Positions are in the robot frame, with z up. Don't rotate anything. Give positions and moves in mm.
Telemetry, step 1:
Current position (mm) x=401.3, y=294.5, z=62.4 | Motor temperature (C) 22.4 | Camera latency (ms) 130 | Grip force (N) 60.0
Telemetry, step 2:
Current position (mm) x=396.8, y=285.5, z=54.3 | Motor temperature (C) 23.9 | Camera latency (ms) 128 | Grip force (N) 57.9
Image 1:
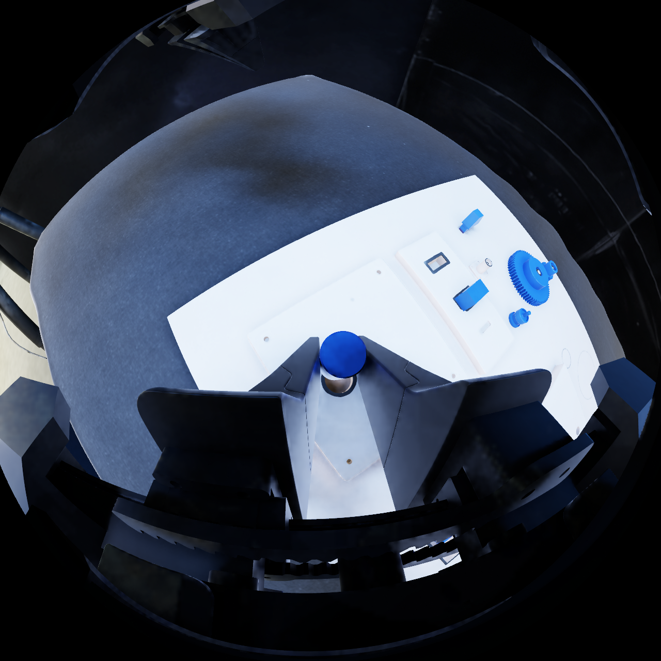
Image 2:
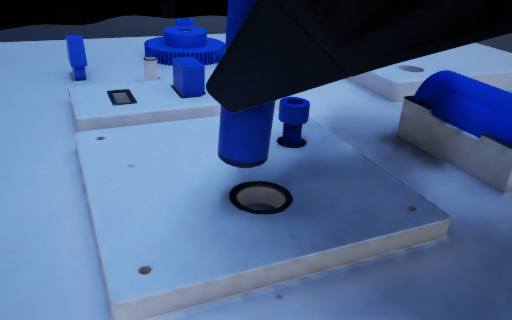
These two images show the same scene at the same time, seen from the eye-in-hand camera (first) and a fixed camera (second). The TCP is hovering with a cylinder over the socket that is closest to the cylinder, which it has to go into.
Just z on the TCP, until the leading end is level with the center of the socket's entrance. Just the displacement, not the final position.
x=0.0, y=0.0, z=-17.4
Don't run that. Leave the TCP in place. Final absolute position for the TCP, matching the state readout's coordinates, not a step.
x=396.8, y=285.5, z=54.3
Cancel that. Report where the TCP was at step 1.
x=401.3, y=294.5, z=62.4
